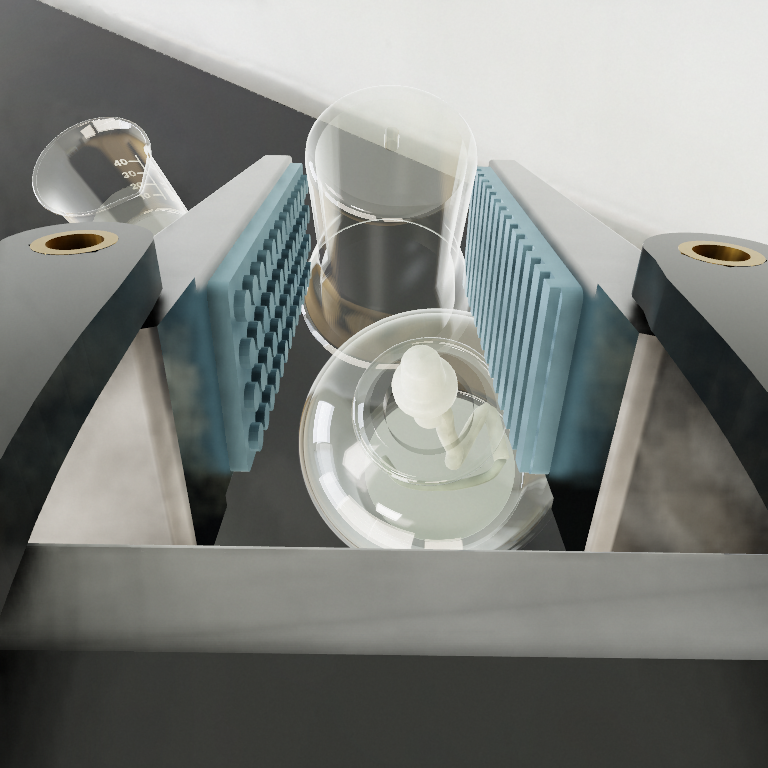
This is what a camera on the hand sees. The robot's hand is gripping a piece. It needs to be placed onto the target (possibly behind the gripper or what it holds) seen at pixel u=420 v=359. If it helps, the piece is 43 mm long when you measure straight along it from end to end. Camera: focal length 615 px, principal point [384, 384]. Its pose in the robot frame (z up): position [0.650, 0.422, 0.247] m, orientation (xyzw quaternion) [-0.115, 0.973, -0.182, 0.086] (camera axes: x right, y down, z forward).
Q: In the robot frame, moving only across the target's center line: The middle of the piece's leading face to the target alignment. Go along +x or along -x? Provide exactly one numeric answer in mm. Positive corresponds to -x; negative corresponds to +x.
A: 4.1

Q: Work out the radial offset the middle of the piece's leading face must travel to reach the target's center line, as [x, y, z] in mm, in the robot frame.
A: [-4.1, -1.1, 0.0]

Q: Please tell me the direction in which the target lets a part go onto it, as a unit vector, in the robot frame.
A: [0.00, 0.00, -1.00]

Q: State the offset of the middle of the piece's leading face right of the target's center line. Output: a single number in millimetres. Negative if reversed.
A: -4.1

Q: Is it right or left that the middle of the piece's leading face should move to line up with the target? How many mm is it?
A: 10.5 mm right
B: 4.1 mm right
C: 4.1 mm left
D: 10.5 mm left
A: B

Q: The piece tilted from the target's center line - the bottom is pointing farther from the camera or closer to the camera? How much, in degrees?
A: Farther, 2°

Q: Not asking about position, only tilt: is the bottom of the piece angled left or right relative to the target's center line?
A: Left

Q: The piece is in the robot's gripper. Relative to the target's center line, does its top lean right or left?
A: Right

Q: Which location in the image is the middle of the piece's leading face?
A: [387, 292]

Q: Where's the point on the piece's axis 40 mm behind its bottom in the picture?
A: [391, 146]

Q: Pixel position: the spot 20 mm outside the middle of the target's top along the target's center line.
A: [413, 322]

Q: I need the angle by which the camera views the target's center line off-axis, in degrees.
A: 25°

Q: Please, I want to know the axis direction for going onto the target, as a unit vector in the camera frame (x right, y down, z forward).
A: [0.13, 0.37, 0.92]

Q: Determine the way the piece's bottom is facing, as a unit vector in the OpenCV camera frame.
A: [-0.01, 0.37, 0.93]

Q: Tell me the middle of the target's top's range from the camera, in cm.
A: 15.3 cm

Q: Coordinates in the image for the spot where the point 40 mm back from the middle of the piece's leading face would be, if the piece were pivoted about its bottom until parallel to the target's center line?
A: [352, 146]

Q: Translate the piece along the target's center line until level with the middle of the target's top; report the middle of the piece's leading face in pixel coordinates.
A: [403, 360]
